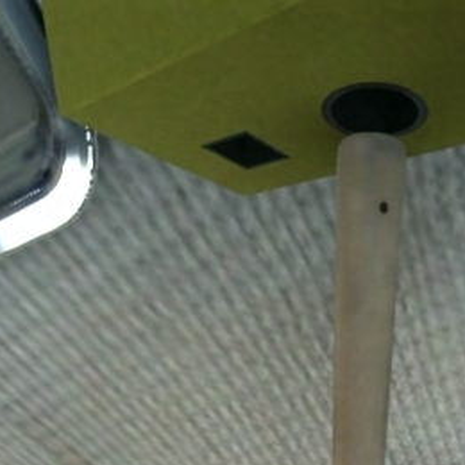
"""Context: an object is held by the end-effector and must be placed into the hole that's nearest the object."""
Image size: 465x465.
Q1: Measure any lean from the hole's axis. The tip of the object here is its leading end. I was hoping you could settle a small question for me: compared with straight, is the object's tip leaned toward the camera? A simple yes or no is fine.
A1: Yes
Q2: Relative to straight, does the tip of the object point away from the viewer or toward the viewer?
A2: toward
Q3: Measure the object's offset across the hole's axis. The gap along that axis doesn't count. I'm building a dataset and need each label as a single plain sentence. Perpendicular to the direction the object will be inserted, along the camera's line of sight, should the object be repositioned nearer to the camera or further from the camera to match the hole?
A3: It should be repositioned nearer to the camera.
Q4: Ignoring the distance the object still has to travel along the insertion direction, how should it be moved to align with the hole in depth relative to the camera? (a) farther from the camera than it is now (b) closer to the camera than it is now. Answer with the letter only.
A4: b
